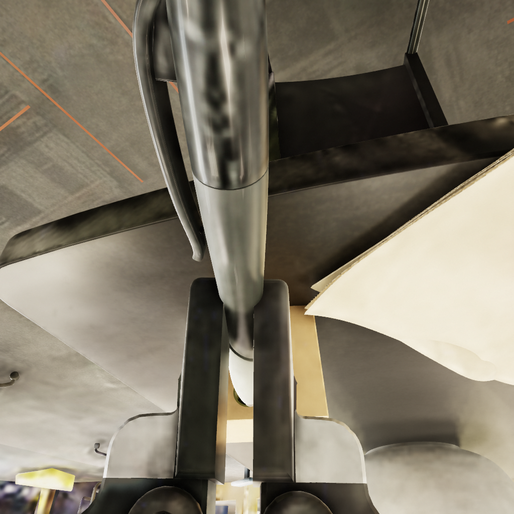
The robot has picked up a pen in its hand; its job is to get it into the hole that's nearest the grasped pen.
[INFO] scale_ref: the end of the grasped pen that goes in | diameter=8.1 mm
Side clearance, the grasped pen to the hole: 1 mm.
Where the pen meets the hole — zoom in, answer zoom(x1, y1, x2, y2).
zoom(180, 370, 280, 470)
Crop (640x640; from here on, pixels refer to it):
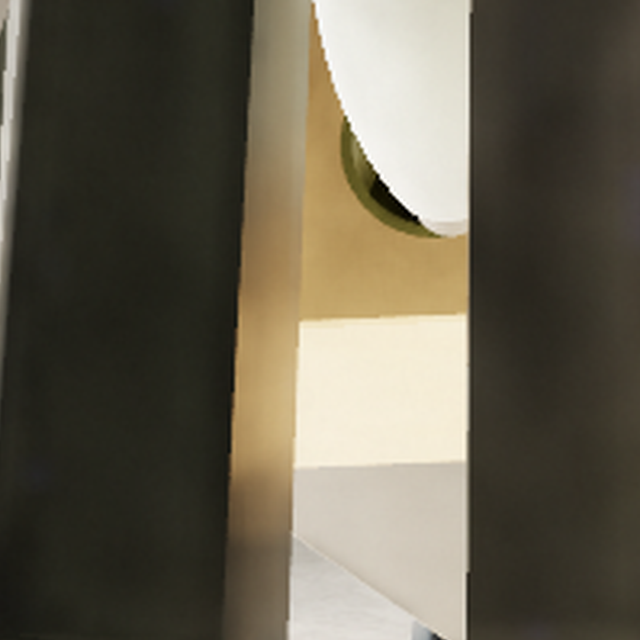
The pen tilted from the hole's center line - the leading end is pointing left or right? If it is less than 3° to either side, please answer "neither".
neither
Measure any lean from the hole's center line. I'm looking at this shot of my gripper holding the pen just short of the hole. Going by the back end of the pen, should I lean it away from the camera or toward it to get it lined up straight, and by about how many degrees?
Away from the camera, 3°
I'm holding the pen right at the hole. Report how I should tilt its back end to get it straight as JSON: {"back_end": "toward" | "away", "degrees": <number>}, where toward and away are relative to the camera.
{"back_end": "away", "degrees": 3}
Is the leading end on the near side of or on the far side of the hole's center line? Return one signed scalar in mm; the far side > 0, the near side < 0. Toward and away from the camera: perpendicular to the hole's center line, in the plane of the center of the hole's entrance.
-5.7
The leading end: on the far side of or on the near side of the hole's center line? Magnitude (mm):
Near side, 5.7 mm
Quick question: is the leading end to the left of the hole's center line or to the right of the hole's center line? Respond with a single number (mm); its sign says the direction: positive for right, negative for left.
0.5
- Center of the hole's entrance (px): (435, 140)
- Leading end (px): (450, 201)
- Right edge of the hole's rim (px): (519, 131)
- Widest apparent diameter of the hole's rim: 169 px
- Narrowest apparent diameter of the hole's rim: 164 px
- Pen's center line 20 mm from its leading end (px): (440, 88)
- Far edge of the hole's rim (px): (428, 59)
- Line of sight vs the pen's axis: 16°
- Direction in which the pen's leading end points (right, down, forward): [0.01, 0.58, 0.82]
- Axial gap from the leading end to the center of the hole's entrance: 5.9 mm
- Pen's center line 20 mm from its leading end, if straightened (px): (438, 66)
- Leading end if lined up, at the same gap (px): (432, 104)
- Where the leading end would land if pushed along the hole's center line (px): (453, 235)
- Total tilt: 3°
